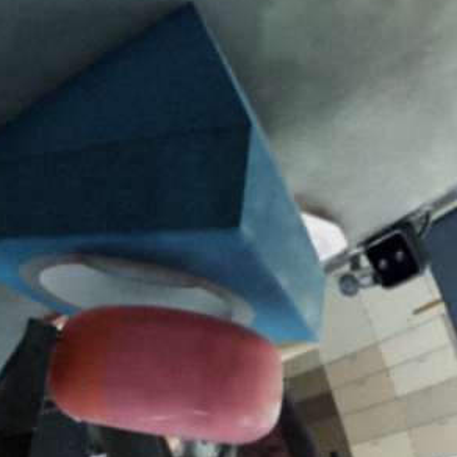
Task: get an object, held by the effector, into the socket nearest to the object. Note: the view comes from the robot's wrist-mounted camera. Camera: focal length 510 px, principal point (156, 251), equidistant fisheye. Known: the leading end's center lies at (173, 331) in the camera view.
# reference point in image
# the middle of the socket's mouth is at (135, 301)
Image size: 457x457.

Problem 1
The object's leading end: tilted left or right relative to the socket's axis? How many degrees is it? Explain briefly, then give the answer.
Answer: Leading end at (173, 331)
20 mm back along its center line: (161, 407)
If it were straight, that would be at (160, 407)
The difference has a component of 1.5 px right
At about 3.99 px/mm, that's 1.5 / 3.99 = 0.4 mm
Its back end leans asin(0.4 / 20) = 1° that way, so its leading end points left
=> left, 1 degree

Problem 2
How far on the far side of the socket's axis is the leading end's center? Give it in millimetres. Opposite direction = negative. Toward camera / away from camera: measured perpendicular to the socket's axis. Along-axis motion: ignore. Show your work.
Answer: Leading end at (173, 331), socket at (135, 301)
Gap along the axis ≈ 14.2 mm
Pushed straight in, it lands at (182, 279)
Its miss has a component of 29.4 px to the near side
Scale that way ≈ 0.95 px/mm
Offset = 29.4 / 0.95 = 30.9 mm
=> -30.9

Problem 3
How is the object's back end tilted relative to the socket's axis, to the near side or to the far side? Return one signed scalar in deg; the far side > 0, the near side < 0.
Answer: -1

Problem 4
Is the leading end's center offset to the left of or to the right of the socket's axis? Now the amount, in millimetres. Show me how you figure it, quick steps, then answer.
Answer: Leading end at (173, 331), socket at (135, 301)
Gap along the axis ≈ 14.2 mm
Pushed straight in, it lands at (182, 279)
Its miss has a component of 42.2 px right
Scale that way ≈ 3.39 px/mm
Offset = 42.2 / 3.39 = 12.4 mm
=> right, 12.4 mm
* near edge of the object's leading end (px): (184, 304)
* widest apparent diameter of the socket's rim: 197 px
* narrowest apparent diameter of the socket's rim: 52 px
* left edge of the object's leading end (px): (76, 314)
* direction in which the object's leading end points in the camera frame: [0.16, -0.92, 0.37]
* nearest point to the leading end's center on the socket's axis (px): (126, 343)
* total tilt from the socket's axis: 1 degree
